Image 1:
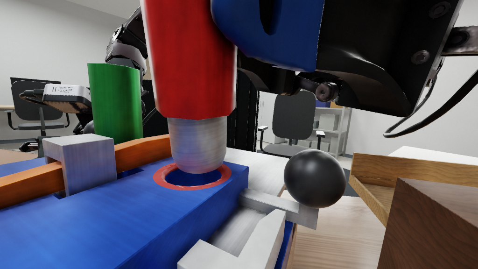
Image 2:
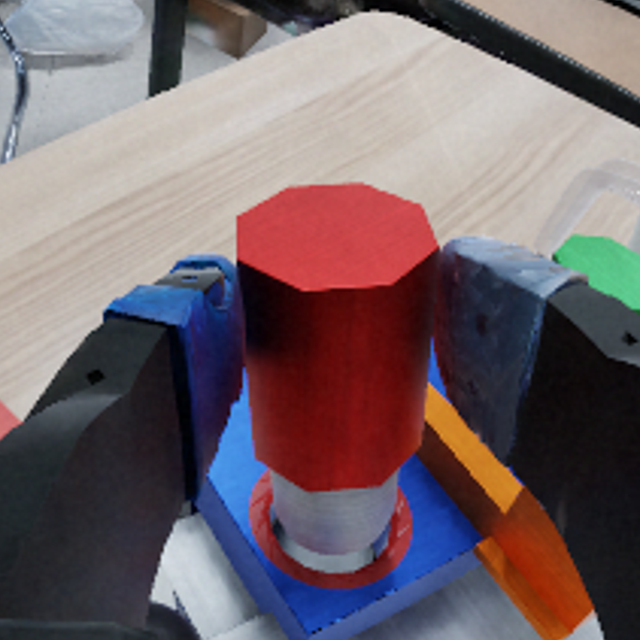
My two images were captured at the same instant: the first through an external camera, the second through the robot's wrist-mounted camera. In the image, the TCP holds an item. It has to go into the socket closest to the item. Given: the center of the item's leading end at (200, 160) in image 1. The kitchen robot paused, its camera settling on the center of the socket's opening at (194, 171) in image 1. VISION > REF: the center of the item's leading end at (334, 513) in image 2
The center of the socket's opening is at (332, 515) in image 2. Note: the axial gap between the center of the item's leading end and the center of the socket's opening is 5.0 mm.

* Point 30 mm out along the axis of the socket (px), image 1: (194, 103)
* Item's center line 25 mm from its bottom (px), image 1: (197, 105)
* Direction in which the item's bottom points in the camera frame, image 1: [-0.04, 0.92, 0.38]
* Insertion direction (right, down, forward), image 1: [-0.05, 0.98, 0.17]
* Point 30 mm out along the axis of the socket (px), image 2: (364, 425)
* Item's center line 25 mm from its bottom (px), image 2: (334, 423)
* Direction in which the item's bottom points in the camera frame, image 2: [0.03, 0.85, 0.53]
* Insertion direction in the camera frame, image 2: [-0.15, 0.77, 0.62]
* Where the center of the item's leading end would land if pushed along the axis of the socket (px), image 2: (329, 526)
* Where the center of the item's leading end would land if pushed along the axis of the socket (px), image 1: (200, 171)

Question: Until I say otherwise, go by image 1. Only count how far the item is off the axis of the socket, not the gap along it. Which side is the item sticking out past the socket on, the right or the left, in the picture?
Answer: right

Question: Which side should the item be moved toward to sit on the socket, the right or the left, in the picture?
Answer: left

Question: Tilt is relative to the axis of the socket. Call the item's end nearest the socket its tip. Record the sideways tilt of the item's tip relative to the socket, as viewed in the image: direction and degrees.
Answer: Right, 3°

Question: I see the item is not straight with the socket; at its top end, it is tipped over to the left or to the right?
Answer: It is tipped to the left.

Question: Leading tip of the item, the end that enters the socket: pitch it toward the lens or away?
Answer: Toward the lens

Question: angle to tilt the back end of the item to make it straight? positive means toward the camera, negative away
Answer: -12°

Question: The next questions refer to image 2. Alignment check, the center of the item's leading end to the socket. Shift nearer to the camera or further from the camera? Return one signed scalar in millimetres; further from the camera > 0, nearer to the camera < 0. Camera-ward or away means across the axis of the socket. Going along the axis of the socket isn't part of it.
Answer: 3

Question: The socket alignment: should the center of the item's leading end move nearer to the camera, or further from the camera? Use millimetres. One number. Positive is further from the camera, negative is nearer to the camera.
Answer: 3
